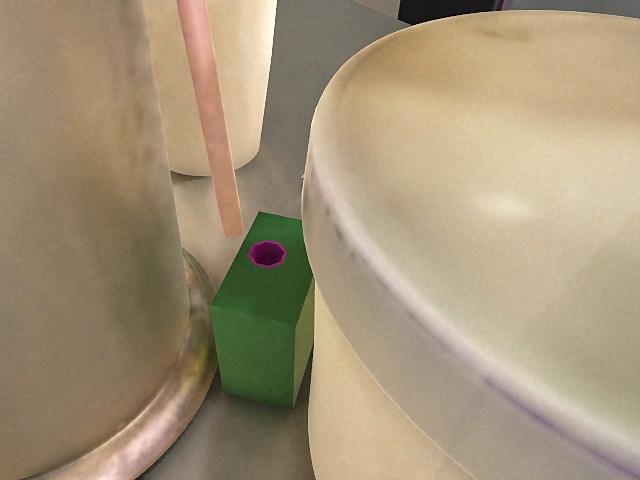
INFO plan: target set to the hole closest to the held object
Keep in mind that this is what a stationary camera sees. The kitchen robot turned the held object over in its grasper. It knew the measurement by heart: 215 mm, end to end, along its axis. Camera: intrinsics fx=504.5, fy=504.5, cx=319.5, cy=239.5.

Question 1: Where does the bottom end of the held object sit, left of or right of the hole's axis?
left

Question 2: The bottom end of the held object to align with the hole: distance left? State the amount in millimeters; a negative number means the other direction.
-9

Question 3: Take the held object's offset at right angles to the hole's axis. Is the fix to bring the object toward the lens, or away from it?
Toward the lens, 3 mm.

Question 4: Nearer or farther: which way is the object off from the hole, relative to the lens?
Farther

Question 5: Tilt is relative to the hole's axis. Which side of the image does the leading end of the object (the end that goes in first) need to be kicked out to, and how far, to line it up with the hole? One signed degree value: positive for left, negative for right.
4°

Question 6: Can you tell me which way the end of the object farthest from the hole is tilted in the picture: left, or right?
Left

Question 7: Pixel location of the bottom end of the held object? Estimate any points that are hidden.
(233,231)

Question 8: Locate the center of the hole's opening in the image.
(267,253)

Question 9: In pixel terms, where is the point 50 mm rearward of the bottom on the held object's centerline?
(201,56)

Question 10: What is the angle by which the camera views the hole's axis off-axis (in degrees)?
44°

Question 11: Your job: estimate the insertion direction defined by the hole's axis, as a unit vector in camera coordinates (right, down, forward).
[-0.05, 0.71, 0.70]

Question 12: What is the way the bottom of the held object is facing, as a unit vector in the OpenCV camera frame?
[0.01, 0.71, 0.70]

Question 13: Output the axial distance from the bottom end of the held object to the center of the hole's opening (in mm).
6 mm

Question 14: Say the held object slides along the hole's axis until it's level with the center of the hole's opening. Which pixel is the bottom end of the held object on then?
(235,247)

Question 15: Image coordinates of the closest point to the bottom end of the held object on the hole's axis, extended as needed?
(267,237)

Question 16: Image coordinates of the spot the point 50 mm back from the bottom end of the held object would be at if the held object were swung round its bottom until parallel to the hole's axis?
(217,56)
